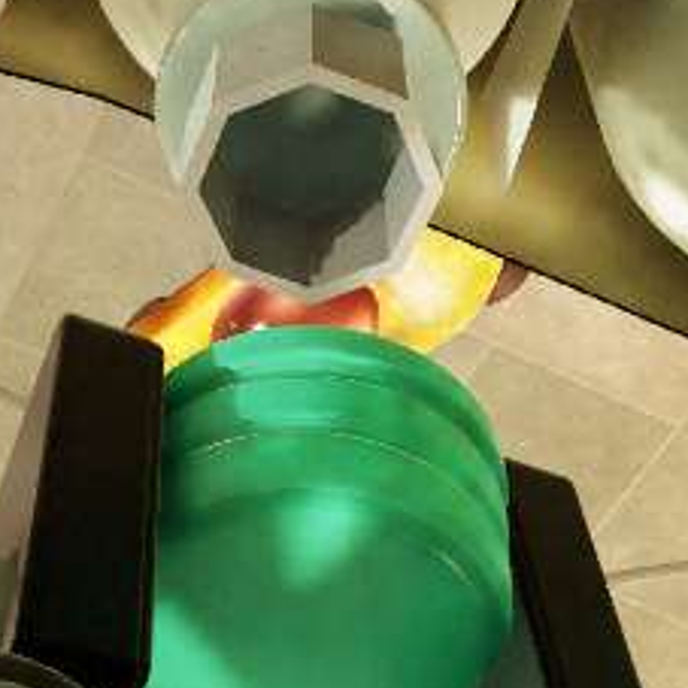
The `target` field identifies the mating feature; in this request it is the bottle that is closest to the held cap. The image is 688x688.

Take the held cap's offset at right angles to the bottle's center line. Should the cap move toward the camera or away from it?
toward
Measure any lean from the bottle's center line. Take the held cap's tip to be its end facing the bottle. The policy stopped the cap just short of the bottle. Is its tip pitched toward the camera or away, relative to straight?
Its tip is pitched toward the camera.
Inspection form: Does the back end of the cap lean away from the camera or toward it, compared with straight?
The back end leans 5° away from the camera.
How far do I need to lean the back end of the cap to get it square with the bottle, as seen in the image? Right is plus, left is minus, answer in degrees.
2°
